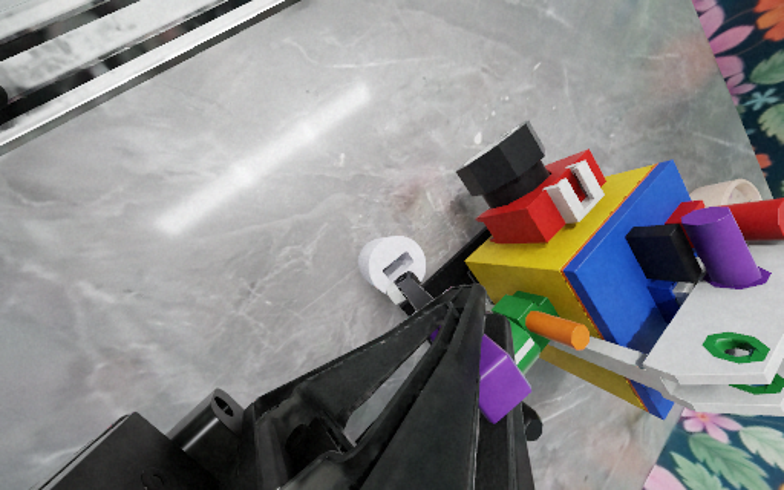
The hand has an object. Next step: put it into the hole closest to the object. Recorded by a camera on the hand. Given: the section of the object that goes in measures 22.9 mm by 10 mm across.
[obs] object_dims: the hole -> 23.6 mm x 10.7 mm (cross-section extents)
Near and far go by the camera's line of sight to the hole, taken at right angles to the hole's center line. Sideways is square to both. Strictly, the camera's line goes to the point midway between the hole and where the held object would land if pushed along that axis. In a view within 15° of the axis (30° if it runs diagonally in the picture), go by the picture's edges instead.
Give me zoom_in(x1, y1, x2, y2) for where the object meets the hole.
zoom_in(340, 220, 500, 380)
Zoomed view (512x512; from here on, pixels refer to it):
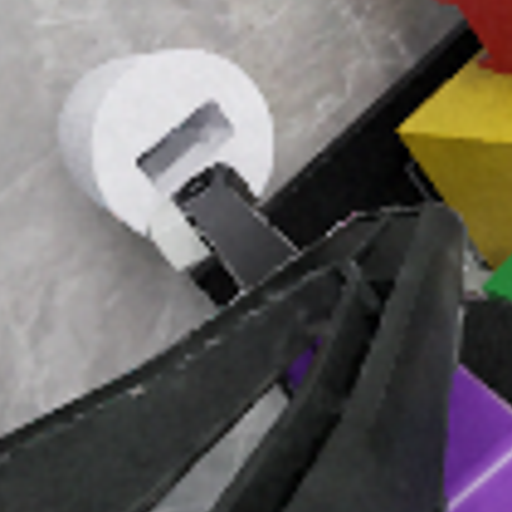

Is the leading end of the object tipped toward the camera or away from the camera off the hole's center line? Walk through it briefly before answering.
Leading end at (194, 201)
50 mm back along its center line: (257, 278)
If it were straight, that would be at (295, 247)
The difference has a component of 24.9 px toward the camera
At about 5.62 px/mm, that's 24.9 / 5.62 = 4.4 mm
Its tail end leans asin(4.4 / 50) = 5° that way, so its leading end points away from the camera
So: Away

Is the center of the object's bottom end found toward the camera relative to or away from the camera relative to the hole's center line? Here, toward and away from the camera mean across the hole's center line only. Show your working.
Leading end at (194, 201), hole at (187, 146)
Gap along the axis ≈ 1.8 mm
Pushed straight in, it lands at (191, 200)
Its miss has a component of 21.7 px away from the camera
Scale that way ≈ 4.12 px/mm
Offset = 21.7 / 4.12 = 5.3 mm
So: Away
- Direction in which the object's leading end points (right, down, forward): [-0.16, -0.08, 0.98]
